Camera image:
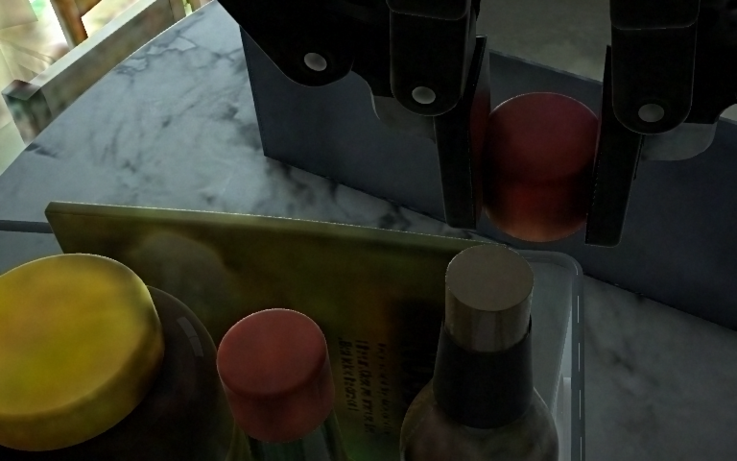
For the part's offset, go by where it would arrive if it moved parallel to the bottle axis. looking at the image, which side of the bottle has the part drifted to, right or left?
right
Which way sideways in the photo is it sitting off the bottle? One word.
right
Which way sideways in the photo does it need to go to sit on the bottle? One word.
left
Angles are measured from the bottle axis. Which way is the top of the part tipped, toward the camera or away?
toward
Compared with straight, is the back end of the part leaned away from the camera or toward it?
Toward the camera
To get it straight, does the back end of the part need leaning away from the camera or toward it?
Away from the camera
